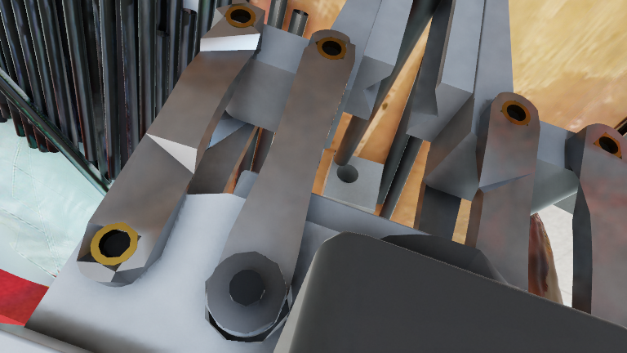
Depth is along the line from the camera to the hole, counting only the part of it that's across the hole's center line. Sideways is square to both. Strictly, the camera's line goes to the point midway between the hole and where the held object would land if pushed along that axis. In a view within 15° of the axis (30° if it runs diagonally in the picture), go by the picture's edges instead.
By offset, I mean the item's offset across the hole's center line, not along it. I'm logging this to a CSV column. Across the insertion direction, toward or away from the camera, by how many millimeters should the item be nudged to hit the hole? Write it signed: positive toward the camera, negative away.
2.7
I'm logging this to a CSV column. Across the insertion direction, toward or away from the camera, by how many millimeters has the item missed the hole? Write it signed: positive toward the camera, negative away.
-2.7
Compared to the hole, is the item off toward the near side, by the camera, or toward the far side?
Toward the far side, 2.7 mm.
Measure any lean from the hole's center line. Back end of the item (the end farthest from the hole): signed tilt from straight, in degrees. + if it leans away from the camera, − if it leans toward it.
-7°
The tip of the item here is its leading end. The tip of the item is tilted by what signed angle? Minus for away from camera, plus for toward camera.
-7°
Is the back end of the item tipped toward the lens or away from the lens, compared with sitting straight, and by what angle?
Toward the lens, 7°
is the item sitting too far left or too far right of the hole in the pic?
too far left
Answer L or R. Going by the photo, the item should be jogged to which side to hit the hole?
R
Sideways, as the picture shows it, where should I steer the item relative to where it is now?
Further right
